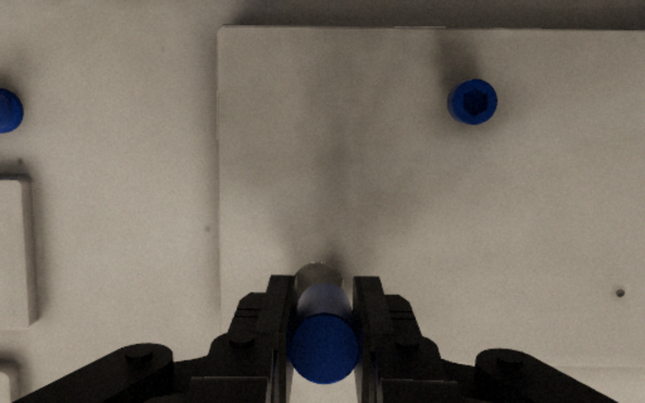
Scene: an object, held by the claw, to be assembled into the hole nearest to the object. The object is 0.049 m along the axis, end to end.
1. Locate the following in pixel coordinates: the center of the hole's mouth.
(317, 288)

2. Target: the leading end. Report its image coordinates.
(324, 308)

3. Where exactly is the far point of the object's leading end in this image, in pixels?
(323, 334)

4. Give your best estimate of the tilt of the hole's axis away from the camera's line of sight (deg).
17

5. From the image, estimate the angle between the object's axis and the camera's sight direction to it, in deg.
11

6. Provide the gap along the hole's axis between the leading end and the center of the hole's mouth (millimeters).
7.8

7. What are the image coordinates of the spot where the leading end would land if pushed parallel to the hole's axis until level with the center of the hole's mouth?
(324, 300)

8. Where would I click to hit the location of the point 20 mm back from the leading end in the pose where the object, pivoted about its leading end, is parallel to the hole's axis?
(323, 331)

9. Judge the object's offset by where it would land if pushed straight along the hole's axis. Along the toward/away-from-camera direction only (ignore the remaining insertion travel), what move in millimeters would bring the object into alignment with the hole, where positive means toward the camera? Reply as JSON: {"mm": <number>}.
{"mm": 4.0}

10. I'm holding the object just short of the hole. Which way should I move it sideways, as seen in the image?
Left.

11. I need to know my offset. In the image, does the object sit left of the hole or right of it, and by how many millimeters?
Right of it, 2.2 mm

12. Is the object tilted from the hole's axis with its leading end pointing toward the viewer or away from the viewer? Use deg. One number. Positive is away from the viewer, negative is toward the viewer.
8

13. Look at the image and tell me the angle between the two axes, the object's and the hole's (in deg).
8
